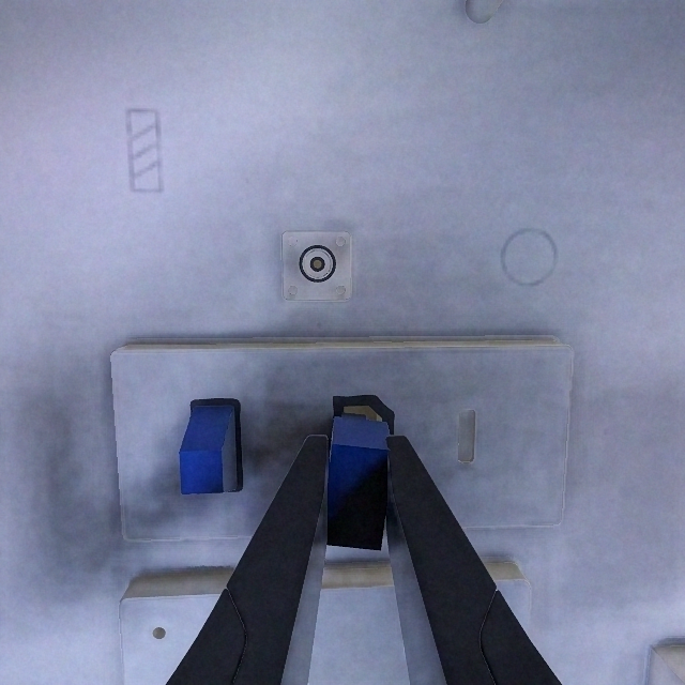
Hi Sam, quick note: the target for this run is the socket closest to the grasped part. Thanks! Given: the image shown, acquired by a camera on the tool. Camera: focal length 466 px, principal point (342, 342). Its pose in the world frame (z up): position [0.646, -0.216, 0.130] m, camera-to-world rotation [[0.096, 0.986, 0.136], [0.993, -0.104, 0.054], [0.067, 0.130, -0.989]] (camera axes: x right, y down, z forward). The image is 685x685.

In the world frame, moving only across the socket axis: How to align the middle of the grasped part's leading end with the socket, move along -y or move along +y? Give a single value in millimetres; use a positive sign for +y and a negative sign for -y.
2.3
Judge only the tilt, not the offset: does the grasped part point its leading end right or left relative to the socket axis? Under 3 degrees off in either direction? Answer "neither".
right
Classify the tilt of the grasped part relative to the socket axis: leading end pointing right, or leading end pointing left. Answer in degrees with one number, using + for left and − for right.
-5
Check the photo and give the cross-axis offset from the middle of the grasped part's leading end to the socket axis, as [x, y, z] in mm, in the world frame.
[0.2, 2.3, 0.0]
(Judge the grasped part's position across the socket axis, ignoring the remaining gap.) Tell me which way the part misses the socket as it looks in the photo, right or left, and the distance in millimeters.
Left, 2.2 millimeters
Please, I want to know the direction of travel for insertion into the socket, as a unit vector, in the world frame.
[0.00, 0.00, -1.00]
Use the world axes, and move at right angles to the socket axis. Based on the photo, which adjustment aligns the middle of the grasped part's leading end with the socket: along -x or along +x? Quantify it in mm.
+x, 0.2 mm
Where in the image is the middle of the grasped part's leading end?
(354, 445)
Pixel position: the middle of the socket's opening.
(362, 441)
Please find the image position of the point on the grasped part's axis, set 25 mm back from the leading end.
(356, 494)
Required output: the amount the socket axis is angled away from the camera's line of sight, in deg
20 degrees
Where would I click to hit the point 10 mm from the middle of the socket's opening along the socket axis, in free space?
(366, 456)
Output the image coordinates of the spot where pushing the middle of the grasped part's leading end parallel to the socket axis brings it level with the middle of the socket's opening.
(353, 442)
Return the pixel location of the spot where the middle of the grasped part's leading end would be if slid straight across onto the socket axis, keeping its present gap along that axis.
(363, 445)
